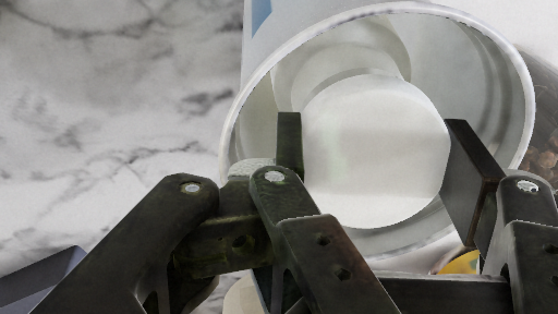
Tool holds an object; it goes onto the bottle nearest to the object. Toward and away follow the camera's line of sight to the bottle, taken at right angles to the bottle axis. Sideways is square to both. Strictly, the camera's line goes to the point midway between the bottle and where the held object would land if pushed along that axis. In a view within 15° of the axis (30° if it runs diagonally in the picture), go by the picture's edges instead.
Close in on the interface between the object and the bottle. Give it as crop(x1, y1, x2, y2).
crop(240, 0, 520, 280)
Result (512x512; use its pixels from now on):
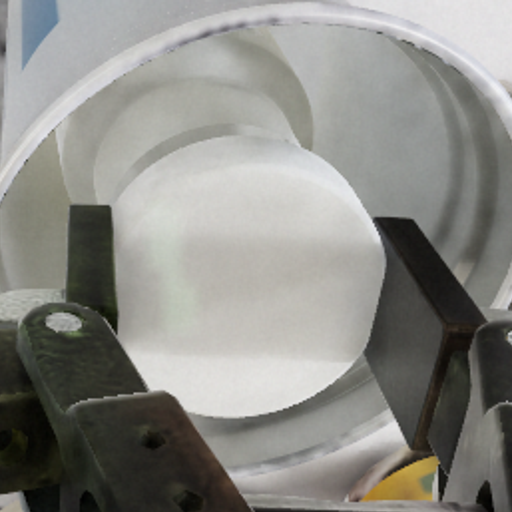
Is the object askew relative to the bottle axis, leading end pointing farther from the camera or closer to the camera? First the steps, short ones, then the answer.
If it were straight, the object would be seen about 40° from end-on
It's seen about 28° from end-on
Its back end leans 40 - 28 = 12° closer to the camera, so its leading end points farther from the camera
Answer: farther
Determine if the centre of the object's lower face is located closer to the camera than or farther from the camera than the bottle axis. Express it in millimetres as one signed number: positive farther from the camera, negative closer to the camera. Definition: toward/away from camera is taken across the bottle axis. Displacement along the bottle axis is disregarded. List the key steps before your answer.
Leading end at (231, 264), bottle at (212, 219)
Gap along the axis ≈ 17.5 mm
Pushed straight on, it lands at (209, 207)
Its miss has a component of 12.3 px closer to the camera
Scale that way ≈ 4.27 px/mm
Offset = 12.3 / 4.27 = 2.9 mm
Answer: -2.9
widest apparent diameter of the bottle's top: 220 px
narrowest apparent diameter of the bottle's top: 171 px
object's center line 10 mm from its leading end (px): (240, 292)
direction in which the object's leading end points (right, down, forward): [-0.02, -0.47, 0.88]
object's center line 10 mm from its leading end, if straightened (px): (245, 301)
